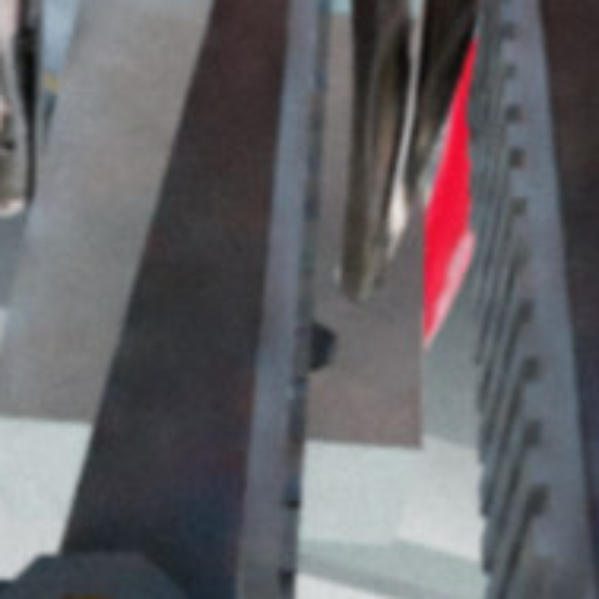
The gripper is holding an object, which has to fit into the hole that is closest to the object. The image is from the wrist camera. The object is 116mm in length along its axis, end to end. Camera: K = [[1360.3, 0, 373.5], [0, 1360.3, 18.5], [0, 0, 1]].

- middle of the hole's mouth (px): (302, 345)
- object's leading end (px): (358, 284)
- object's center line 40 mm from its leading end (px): (400, 54)
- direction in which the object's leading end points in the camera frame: [-0.10, 0.66, 0.75]
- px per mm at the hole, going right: 8.5
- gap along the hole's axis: 1.3 cm
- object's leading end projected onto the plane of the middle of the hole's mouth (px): (346, 341)

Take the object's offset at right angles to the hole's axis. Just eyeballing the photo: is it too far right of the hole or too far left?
It's too far right.

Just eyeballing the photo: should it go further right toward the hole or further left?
It should go further left.

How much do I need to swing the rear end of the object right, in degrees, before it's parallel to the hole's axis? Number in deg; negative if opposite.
+1

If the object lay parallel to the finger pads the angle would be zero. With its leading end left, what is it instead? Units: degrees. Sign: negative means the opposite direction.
+2

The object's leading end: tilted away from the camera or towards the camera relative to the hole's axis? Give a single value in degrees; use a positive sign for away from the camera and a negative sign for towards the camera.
0

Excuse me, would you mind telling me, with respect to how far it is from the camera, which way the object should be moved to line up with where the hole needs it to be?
Nearer the camera

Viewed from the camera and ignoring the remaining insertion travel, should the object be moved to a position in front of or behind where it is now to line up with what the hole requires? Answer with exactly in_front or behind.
in_front
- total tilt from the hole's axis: 1°
